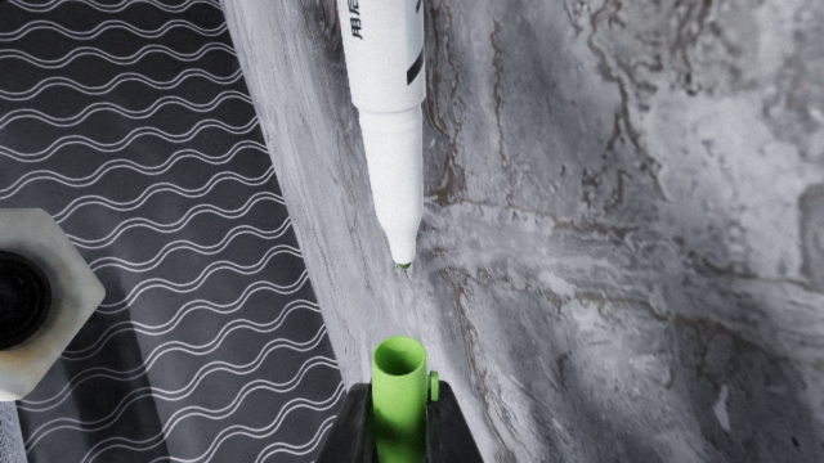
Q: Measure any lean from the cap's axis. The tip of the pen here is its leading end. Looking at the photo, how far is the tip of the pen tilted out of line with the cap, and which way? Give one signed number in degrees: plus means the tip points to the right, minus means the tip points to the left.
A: 3°

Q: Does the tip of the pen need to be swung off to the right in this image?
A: No.

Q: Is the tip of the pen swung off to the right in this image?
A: Yes.

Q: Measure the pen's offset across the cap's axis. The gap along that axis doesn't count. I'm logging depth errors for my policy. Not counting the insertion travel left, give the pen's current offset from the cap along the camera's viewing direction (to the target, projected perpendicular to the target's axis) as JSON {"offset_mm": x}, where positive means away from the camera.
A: {"offset_mm": 4.6}

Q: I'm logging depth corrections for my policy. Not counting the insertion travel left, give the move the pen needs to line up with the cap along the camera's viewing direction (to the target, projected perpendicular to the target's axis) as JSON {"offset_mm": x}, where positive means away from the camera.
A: {"offset_mm": -4.6}

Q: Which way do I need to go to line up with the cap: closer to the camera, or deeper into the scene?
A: Closer to the camera.

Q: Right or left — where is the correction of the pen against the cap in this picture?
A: Left

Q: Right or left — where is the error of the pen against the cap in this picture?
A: Right

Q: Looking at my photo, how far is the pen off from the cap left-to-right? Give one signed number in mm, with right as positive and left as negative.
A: +1.6 mm

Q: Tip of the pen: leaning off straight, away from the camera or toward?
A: Away

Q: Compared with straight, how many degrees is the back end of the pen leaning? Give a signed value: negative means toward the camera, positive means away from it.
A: -7°

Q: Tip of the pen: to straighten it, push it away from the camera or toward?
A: Toward
